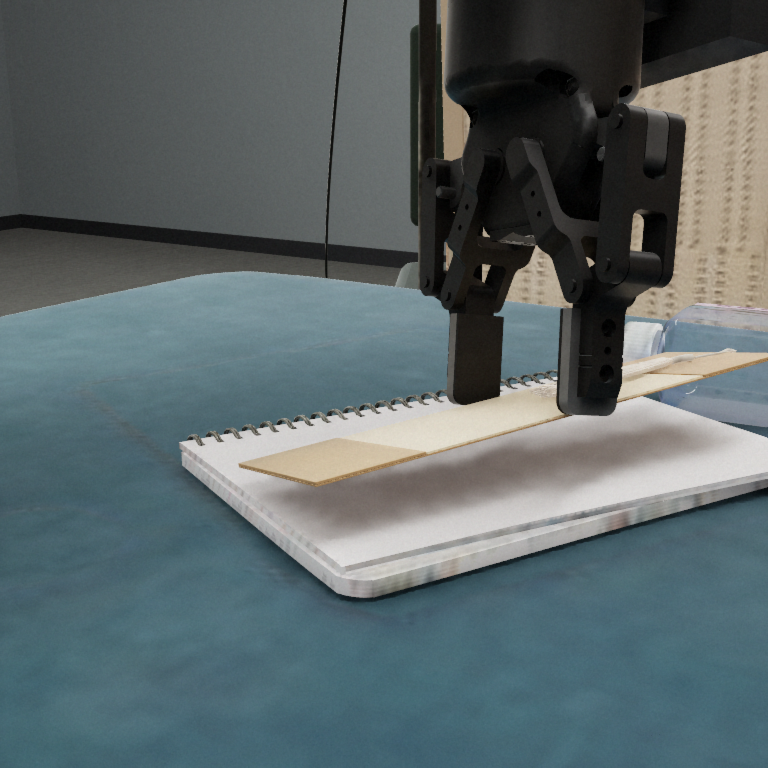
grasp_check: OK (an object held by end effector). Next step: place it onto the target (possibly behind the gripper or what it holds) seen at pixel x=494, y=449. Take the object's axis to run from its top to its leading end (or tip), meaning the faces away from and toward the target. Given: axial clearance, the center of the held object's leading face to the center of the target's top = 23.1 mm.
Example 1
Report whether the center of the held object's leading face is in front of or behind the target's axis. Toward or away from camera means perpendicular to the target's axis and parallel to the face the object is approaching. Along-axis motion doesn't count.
In front
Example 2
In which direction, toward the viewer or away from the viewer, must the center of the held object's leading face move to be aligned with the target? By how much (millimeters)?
Away, 17.3 mm
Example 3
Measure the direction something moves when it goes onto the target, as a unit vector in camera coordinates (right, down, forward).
[0.01, 0.96, 0.27]
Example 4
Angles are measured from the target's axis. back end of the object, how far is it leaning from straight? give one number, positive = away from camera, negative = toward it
+7°
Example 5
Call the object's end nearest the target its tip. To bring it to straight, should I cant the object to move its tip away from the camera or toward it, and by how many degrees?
Tip away from the camera, 7°
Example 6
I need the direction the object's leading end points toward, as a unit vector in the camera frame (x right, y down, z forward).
[0.17, 0.98, 0.12]
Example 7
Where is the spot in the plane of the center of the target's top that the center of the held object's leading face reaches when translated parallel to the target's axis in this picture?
(526, 465)
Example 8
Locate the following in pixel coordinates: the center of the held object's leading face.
(527, 408)
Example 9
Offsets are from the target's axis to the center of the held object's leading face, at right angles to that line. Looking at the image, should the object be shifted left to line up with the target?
Yes
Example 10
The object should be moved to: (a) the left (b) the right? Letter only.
a
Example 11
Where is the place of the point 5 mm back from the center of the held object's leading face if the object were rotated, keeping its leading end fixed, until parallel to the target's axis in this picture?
(528, 396)
